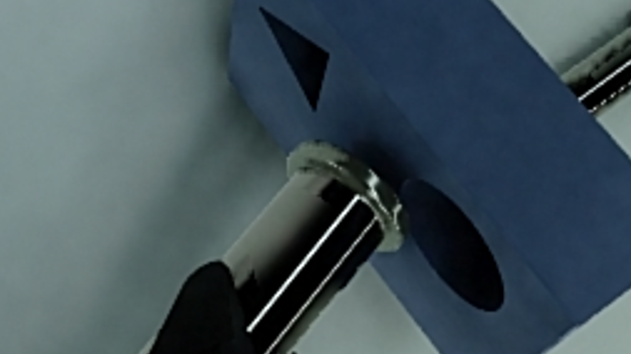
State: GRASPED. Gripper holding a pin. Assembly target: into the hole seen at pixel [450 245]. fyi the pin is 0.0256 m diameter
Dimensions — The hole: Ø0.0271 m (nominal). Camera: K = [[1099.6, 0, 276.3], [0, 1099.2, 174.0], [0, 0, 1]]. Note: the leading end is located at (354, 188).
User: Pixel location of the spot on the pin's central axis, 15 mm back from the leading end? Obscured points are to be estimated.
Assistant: (303, 249)
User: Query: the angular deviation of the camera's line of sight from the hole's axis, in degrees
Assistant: 68.2 degrees
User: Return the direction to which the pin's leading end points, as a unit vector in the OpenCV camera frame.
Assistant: [0.62, -0.70, 0.36]
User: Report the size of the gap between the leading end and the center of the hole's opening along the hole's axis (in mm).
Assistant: 6 mm
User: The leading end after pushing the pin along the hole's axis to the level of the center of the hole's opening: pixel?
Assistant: (378, 172)
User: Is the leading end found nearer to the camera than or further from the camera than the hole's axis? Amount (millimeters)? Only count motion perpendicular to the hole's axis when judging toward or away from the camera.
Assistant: further, 8 mm
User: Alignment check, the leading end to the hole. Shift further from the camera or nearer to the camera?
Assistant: nearer
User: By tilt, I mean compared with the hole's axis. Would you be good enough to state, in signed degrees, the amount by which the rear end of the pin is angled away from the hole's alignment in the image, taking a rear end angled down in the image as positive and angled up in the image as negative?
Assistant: +15.5°
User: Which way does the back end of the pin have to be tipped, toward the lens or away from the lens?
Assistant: Away from the lens
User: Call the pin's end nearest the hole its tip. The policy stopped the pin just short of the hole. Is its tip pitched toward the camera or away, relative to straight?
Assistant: Its tip is pitched away from the camera.
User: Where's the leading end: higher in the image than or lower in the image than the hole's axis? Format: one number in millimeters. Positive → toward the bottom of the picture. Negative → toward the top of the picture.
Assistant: -18
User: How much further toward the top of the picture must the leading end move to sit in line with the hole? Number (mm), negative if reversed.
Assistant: -18
